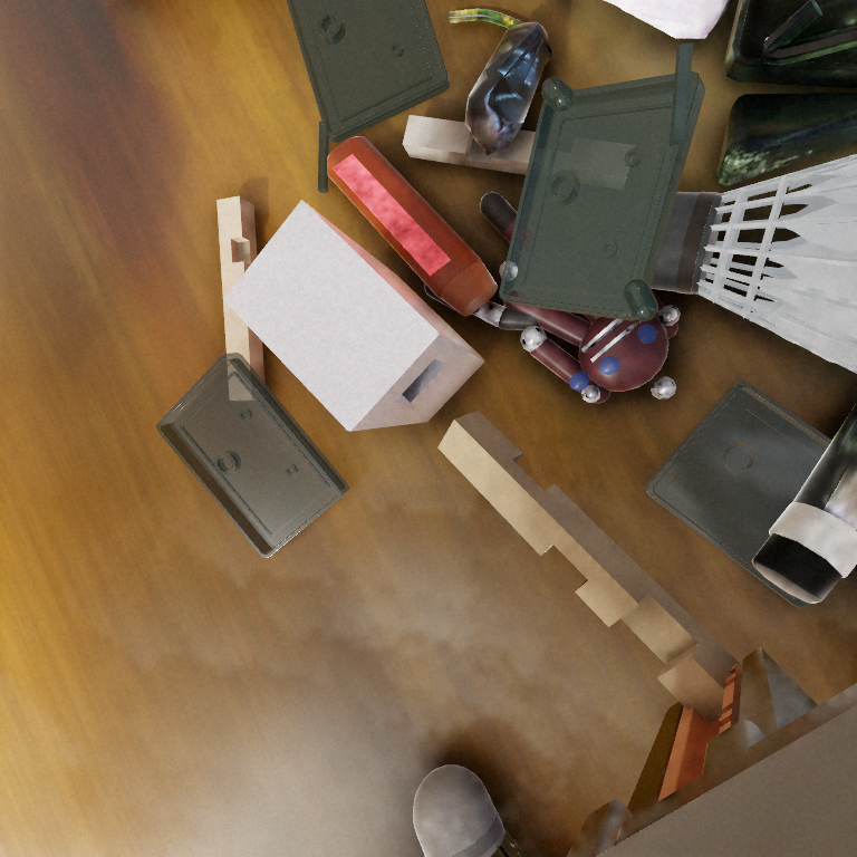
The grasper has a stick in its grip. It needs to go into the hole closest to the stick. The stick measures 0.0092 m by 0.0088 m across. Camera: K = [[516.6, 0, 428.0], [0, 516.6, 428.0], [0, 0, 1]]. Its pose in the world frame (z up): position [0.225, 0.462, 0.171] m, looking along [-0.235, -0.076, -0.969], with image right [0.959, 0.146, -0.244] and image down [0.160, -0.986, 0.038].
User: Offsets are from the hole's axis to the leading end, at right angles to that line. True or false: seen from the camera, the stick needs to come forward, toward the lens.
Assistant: False
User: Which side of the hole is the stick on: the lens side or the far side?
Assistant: the lens side
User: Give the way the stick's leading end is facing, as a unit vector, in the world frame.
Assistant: [-0.81, 0.54, -0.22]
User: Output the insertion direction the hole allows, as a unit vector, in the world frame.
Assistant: [-0.81, 0.58, 0.00]
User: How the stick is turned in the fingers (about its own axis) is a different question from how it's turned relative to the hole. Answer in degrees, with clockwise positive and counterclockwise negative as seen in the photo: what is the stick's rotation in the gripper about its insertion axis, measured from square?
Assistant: -18°
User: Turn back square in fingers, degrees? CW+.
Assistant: +18°
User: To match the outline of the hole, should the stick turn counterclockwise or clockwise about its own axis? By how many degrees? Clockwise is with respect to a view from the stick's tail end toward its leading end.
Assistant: clockwise, 29°
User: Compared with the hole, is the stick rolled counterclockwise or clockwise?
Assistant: counterclockwise
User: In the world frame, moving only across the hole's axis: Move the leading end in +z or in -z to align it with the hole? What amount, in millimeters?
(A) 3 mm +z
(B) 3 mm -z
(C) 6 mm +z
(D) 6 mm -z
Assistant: D
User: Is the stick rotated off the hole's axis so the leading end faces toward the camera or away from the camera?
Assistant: away
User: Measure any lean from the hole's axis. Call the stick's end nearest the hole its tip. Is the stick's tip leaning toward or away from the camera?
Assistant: It's leaning away from the camera.
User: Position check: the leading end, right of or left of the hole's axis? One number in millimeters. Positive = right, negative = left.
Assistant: -2
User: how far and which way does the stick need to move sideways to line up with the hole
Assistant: 2 mm right
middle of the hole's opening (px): (421,382)
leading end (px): (457,428)
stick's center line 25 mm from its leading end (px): (536,508)
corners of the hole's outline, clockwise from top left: (434,359), (446,363), (410,402), (394,402)
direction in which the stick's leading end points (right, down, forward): [-0.65, -0.67, 0.36]
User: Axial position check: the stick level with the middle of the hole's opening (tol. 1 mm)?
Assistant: no
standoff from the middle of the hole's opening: 15 mm
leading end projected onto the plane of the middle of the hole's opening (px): (412,383)
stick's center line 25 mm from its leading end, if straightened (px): (536,508)
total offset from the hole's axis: 6 mm
